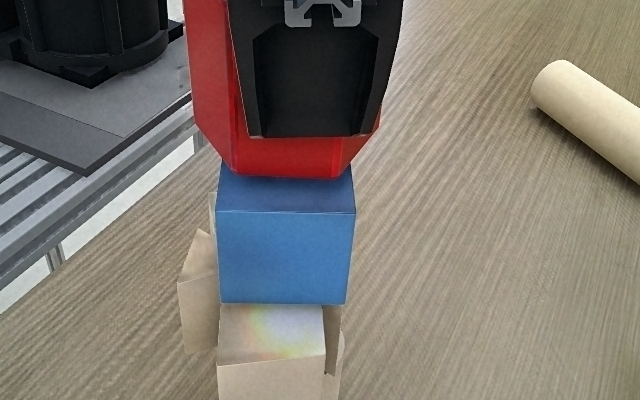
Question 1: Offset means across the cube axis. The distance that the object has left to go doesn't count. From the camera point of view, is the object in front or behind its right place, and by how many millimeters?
Behind, 13 mm
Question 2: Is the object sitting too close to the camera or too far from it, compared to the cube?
Too far
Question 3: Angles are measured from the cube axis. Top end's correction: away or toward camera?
away
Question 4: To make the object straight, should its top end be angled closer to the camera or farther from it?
It should be angled farther from the camera.
